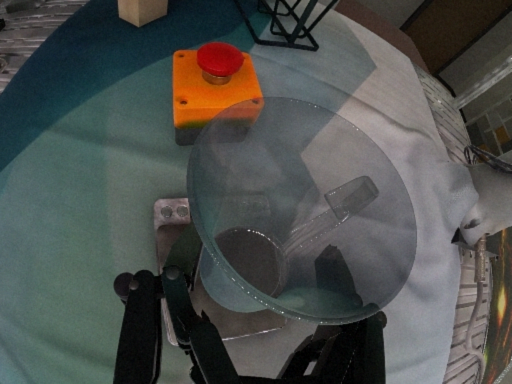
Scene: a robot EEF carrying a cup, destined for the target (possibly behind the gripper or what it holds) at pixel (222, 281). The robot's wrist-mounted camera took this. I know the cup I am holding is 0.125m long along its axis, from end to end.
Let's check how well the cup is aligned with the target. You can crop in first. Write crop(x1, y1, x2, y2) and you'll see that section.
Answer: crop(110, 114, 380, 384)
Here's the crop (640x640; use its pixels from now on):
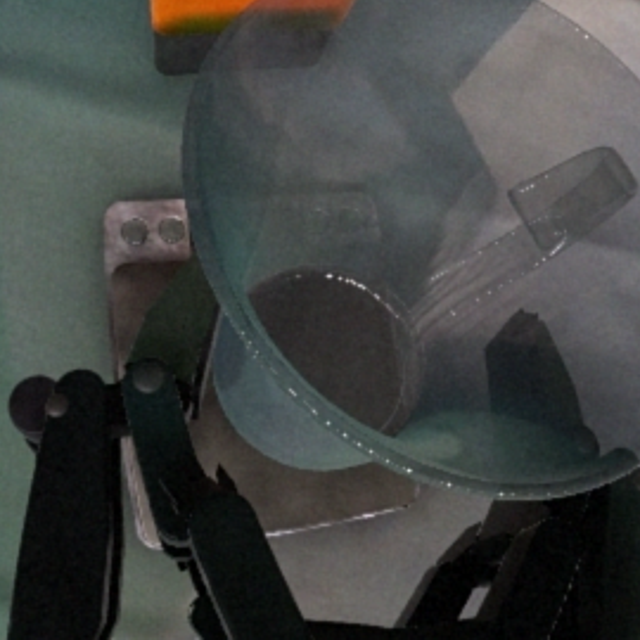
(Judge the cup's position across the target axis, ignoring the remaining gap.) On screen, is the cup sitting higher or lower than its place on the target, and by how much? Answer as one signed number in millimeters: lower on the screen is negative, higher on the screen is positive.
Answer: +11.0 mm
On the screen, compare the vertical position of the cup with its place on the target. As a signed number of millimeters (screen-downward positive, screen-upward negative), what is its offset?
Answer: -11.0 mm
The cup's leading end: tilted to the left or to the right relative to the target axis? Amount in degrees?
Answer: right, 1°
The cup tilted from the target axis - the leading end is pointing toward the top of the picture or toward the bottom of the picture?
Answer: down
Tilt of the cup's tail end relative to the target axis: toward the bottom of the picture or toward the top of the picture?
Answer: up
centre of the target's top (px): [267, 396]
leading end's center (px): [318, 366]
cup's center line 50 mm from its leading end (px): [361, 323]
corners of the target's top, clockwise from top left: [108, 262], [381, 243], [419, 503], [144, 550]
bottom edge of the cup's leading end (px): [323, 470]
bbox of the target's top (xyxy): [108, 243, 419, 550]
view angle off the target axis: 9°
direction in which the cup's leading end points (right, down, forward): [-0.26, 0.51, 0.82]
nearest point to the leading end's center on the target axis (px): [271, 398]
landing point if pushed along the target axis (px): [311, 366]
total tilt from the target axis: 13°
